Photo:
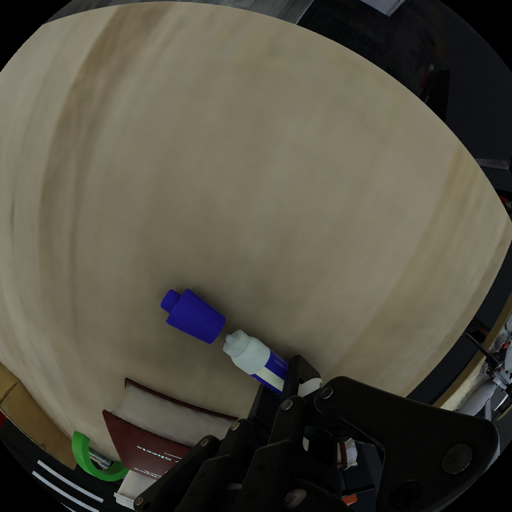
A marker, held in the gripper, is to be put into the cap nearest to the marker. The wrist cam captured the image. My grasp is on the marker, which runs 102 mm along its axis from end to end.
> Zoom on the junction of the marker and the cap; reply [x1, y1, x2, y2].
[170, 270, 320, 420]
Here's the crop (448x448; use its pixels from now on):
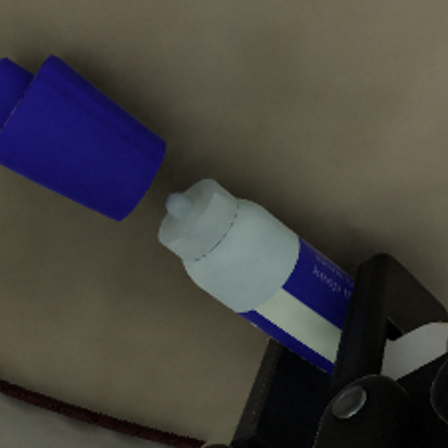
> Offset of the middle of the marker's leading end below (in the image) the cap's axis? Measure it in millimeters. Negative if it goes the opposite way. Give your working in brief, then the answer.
Leading end at (169,196), cap at (140,180)
Gap along the axis ≈ 5.4 mm
Pushed straight in, it lands at (140,180)
Its miss has a component of 0.1 px toward the top of the picture
Scale that way ≈ 6.24 px/mm
Offset = 0.1 / 6.24 = 0.0 mm
=> 0.0
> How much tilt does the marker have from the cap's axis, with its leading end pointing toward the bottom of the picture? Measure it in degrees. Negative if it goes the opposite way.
-9
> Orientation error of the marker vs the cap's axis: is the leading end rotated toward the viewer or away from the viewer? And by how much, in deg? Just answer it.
Toward, 4°
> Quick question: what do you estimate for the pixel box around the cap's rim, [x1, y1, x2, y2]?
[117, 143, 163, 217]
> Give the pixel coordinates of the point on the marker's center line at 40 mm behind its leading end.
(333,321)
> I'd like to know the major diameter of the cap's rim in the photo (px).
85 px
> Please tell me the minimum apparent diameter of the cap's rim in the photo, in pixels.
19 px
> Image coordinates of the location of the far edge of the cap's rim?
(132,175)
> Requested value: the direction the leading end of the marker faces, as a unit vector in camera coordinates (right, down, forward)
[-0.69, -0.70, -0.18]
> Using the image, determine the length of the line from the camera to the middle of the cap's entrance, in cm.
10.4 cm
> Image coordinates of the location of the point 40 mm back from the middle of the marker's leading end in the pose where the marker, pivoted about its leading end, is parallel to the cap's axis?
(359,295)
